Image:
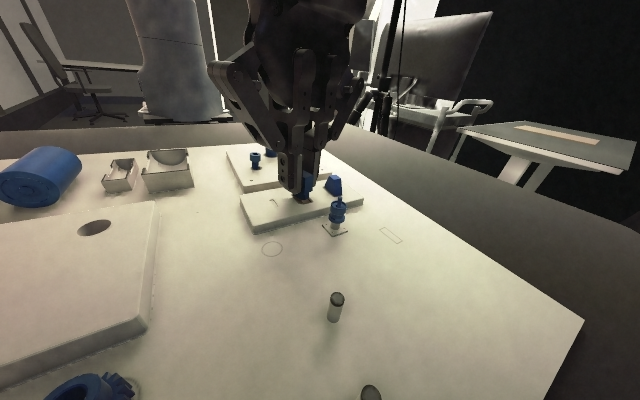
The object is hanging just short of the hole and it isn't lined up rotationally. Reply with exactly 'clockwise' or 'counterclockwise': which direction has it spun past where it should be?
counterclockwise
